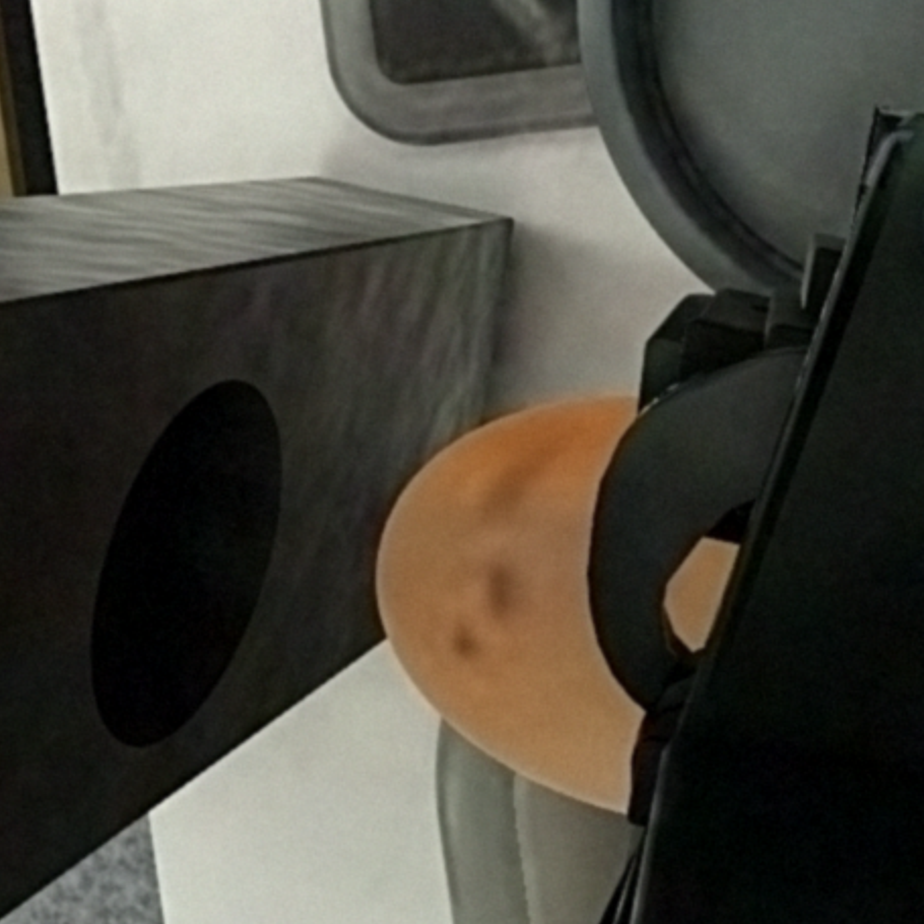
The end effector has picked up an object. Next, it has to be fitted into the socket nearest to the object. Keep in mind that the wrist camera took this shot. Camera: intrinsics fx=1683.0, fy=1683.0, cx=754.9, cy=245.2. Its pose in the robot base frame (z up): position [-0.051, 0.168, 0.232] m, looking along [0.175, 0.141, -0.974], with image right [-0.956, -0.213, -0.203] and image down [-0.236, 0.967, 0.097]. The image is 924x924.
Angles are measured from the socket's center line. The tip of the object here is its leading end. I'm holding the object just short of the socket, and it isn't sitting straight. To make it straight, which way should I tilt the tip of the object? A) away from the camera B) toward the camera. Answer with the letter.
A

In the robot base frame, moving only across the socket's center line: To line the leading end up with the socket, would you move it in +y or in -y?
+y

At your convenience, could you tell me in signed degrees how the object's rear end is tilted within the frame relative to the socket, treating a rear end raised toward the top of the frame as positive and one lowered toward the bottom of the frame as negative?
+2°

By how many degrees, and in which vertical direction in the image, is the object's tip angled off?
2° down

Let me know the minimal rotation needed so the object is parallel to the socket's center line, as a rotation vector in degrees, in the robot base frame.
[0, 13, 3]

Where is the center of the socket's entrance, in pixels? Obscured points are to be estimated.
(195, 561)

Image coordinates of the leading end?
(381, 541)

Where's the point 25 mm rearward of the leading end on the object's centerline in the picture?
(655, 601)

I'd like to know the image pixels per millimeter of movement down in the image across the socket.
11.5

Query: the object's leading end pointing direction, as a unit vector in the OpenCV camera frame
[-0.97, -0.22, -0.04]

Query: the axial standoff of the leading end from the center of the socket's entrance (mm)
17 mm

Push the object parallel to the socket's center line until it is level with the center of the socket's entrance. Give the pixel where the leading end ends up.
(213, 499)

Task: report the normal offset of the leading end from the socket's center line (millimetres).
6 mm
